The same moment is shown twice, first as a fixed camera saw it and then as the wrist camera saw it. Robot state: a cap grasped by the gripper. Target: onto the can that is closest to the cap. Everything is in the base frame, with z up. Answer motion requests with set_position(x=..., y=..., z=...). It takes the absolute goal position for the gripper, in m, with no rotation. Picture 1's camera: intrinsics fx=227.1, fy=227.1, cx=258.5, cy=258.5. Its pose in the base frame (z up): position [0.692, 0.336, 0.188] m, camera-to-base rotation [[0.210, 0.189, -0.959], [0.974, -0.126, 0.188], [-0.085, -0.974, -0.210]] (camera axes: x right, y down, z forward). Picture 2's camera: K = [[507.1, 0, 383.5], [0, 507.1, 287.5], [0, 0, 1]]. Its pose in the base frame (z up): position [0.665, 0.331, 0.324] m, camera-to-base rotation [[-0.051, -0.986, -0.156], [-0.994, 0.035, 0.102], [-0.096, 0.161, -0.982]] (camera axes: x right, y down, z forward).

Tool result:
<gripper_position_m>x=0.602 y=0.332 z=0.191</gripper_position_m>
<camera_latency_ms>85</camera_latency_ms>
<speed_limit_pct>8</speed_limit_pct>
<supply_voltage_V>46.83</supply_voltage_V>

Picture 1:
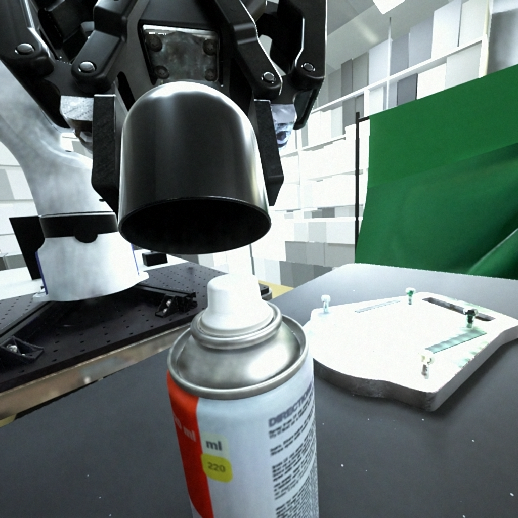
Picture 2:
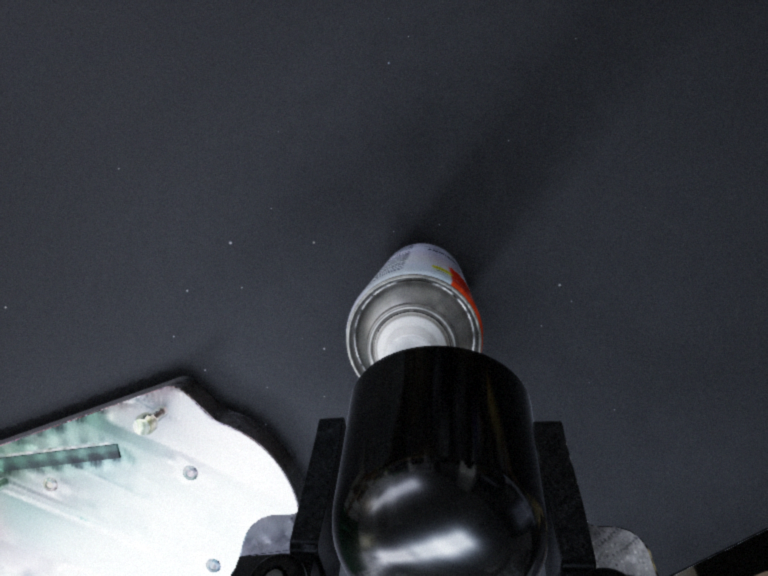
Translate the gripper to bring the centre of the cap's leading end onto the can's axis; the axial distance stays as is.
set_position(x=0.613, y=0.341, z=0.191)
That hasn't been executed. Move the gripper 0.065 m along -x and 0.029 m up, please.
set_position(x=0.537, y=0.332, z=0.220)
